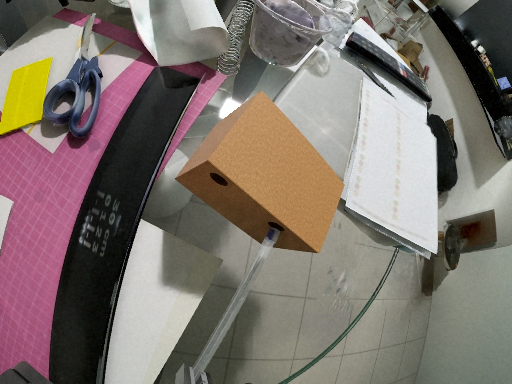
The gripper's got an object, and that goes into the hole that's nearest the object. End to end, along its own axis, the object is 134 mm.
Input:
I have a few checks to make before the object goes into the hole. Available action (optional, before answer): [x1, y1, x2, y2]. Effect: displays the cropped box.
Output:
[240, 190, 340, 290]
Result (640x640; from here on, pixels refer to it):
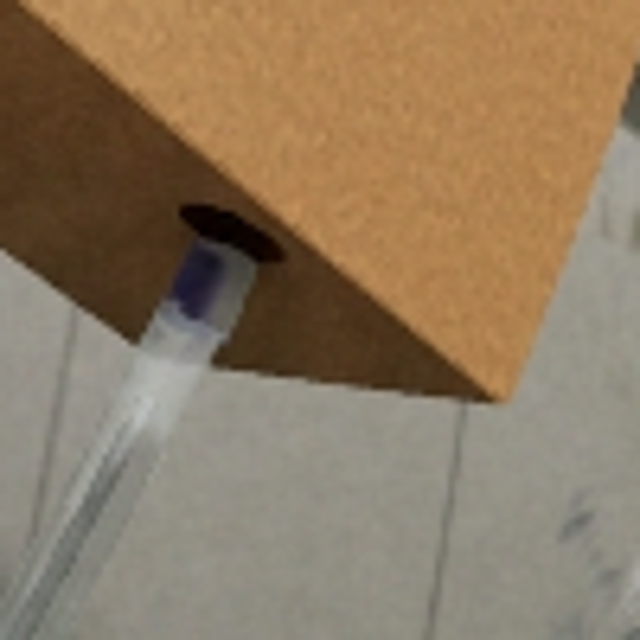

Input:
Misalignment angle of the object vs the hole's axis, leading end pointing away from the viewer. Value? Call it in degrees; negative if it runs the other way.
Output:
+1

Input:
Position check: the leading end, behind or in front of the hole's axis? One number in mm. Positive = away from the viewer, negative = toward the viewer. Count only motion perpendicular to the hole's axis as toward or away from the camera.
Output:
+6.6
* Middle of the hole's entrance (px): (232, 234)
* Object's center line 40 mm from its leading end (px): (52, 587)
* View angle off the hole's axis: 71°
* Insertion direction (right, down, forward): [0.45, -0.80, 0.40]
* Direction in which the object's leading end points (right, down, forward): [0.45, -0.79, 0.42]
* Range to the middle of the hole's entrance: 15.5 cm
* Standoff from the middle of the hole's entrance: 0.0 mm
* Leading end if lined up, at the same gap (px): (232, 234)
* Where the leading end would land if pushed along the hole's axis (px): (225, 253)
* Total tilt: 1°
